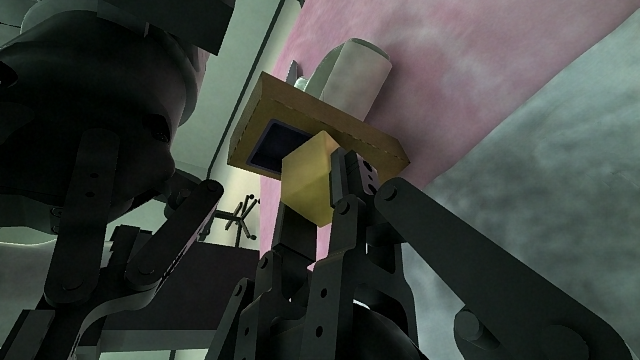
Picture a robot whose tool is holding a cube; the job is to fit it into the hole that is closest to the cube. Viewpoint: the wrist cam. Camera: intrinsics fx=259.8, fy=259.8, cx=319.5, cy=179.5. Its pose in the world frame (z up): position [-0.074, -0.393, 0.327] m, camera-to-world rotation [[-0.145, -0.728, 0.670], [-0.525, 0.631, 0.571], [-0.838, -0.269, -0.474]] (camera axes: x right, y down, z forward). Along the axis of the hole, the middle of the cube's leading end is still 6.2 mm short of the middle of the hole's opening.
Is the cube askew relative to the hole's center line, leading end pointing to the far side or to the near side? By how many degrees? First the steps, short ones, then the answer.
If it were straight, the cube would be seen about 44° from end-on
It's seen about 40° from end-on
Its tail end leans 44 - 40 = 4° to the near side, so its leading end points to the far side
So: Far side, 4°

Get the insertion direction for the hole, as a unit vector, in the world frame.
[1.00, 0.00, 0.00]

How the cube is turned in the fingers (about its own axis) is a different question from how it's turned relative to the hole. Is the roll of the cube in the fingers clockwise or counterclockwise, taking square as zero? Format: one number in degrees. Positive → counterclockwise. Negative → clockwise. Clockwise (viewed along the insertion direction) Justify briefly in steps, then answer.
Across its leading end, its midline runs from [300, 173] to [341, 146]
Square in the fingers, that would run from [302, 175] to [339, 144]
So it's rolled about 7° clockwise
So: -7

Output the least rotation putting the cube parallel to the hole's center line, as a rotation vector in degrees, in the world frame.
[0, -7, 0]

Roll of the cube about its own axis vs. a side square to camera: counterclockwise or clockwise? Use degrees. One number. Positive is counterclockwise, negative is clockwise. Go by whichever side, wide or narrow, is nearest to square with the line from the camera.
36

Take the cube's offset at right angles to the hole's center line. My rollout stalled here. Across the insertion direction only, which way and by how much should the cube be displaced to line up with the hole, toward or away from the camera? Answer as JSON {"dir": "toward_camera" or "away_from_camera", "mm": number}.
{"dir": "toward_camera", "mm": 3.9}

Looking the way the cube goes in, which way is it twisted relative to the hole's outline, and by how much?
Clockwise, 18°

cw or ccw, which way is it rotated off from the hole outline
cw

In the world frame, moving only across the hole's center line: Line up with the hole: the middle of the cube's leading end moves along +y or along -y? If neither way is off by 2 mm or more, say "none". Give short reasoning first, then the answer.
Move right ≈ -18.2 mm, along [0.00, -0.59, -0.81]
Move to the far side ≈ -3.9 mm, along [0.00, 0.81, -0.59]
y: -18.2 × -0.59 + -3.9 × 0.81 = 7.6 mm
So: +y

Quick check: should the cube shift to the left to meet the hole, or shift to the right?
It should shift to the left.
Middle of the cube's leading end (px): [319, 160]
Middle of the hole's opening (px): [287, 153]
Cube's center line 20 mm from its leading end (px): [321, 184]
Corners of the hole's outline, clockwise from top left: [273, 121], [325, 143], [298, 178], [249, 162]
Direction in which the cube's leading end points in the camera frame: [-0.05, -0.69, 0.72]
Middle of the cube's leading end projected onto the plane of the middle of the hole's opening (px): [318, 153]
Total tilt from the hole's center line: 7°
